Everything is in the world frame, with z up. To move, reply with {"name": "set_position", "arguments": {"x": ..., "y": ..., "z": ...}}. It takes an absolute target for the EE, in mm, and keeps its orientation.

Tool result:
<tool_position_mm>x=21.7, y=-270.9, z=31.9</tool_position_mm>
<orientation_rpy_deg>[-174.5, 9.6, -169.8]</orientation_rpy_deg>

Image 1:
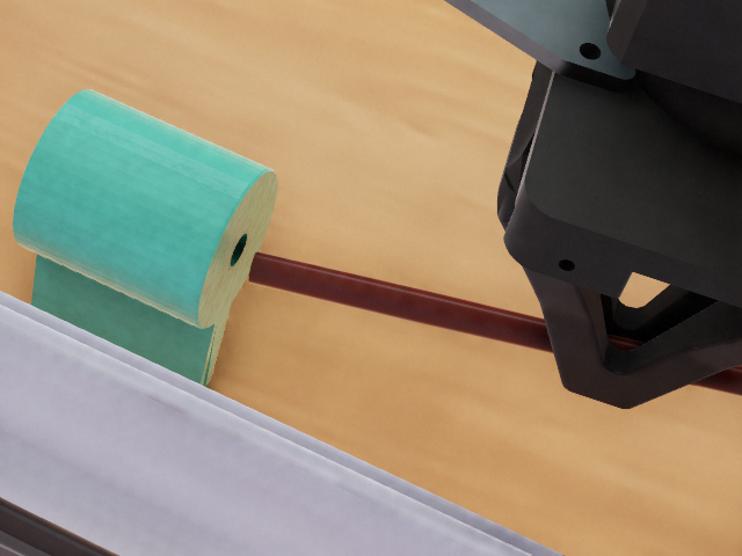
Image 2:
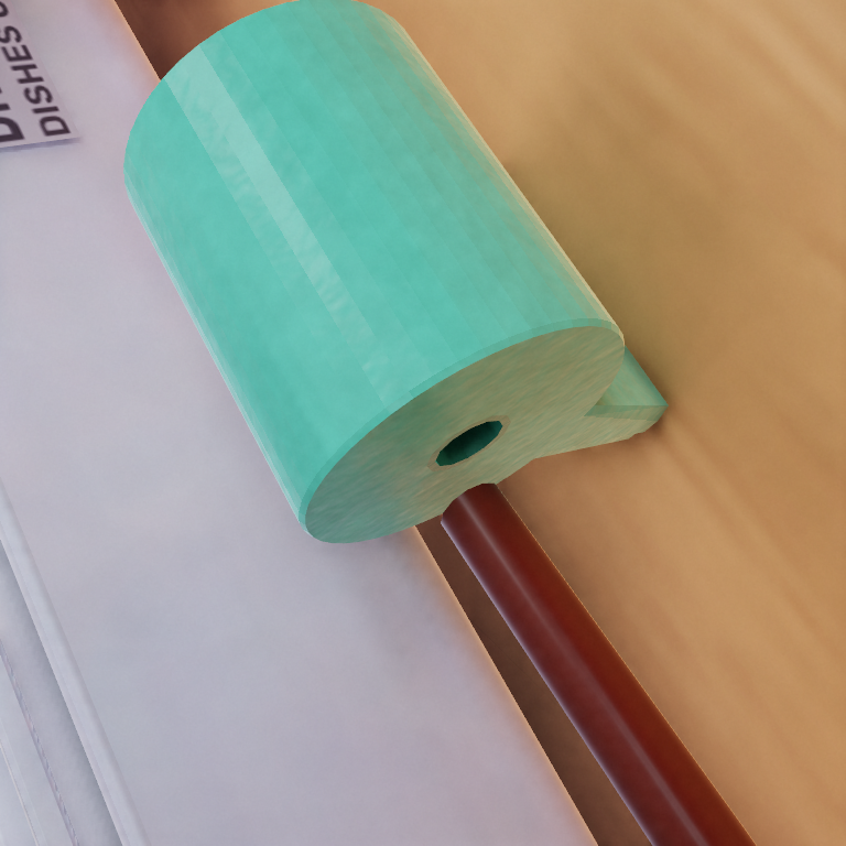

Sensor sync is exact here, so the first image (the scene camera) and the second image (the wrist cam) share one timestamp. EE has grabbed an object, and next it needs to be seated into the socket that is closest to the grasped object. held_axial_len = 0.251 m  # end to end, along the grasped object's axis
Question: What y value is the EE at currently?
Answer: -270.9 mm
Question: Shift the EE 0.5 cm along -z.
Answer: {"name": "set_position", "arguments": {"x": 21.7, "y": -270.9, "z": 26.9}}
